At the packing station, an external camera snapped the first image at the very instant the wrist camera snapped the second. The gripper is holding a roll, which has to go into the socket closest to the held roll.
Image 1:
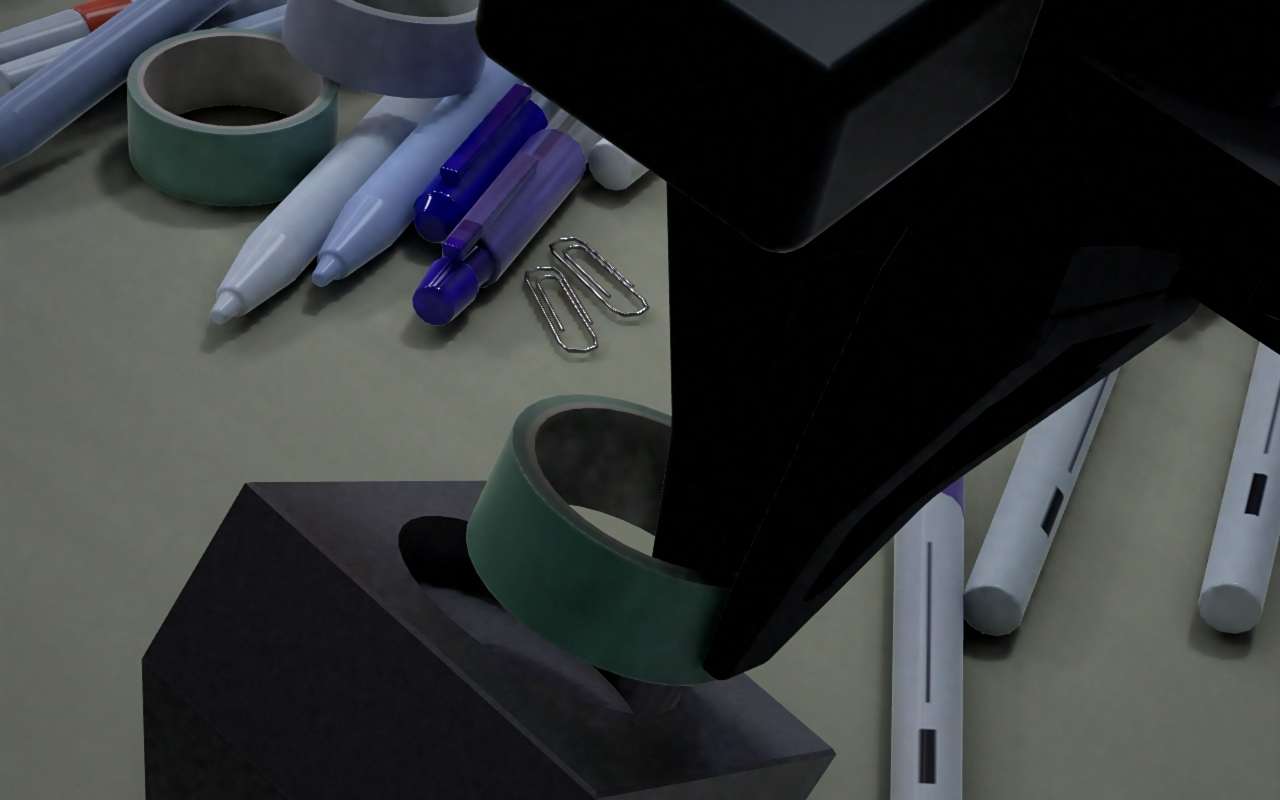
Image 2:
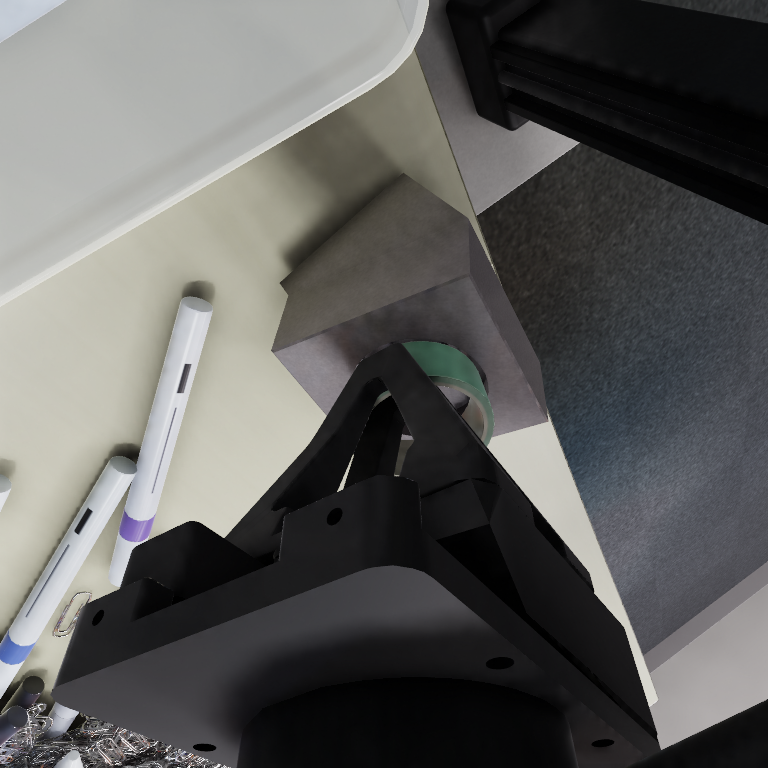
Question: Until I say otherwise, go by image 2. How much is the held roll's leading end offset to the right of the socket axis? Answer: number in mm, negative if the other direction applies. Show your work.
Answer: Leading end at (414, 397), socket at (419, 391)
Gap along the axis ≈ 10.9 mm
Pushed straight in, it lands at (415, 373)
Its miss has a component of 4.6 px left
Scale that way ≈ 3.03 px/mm
Offset = 4.6 / 3.03 = 1.5 mm
=> -1.5
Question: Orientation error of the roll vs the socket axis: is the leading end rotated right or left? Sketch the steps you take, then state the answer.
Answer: Leading end at (414, 397)
10 mm back along its center line: (418, 418)
If it were straight, that would be at (412, 420)
The difference has a component of 6.2 px right
At about 3.32 px/mm, that's 6.2 / 3.32 = 1.9 mm
Its rear end leans asin(1.9 / 10) = 11° that way, so its leading end points left
=> Left
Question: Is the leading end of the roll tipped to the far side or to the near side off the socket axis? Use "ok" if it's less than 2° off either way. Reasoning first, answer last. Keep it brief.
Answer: If it were straight, the roll would be seen about 46° from end-on
It's seen about 41° from end-on
Its rear end leans 46 - 41 = 5° to the near side, so its leading end points to the far side
=> Far side
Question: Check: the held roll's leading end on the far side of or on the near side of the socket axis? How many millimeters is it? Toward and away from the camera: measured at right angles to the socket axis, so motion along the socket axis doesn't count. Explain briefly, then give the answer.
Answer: Image 2: leading end at (414, 397), socket at (419, 391)
Image 1: leading end at (610, 584), socket at (541, 612)
Let g be the gap along the axis, d the offset away from image 2's camera, and s the offset to the right in image 2
s ≈ -1.5 mm
In image 2 it looks 2.0 mm out along the axis: 0.71 g + 0.71 d = 2.0
In image 1 it looks 8.3 mm out along the axis: 0.94 g + 0.28 d - 0.2 s = 8.3
Solving: g = 10.9 mm, d = -8.1 mm
=> Near side, 8.1 mm
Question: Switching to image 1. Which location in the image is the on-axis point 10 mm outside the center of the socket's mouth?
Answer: (577, 555)
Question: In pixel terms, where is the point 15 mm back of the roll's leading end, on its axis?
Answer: (653, 499)
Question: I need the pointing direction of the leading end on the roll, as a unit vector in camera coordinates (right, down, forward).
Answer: [-0.39, 0.80, 0.45]
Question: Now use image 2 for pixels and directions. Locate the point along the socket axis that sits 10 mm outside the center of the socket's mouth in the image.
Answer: (417, 413)
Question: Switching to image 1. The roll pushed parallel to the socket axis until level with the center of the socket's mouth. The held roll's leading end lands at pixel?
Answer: (570, 647)
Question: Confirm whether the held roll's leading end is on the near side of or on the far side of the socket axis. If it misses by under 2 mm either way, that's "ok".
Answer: Near side
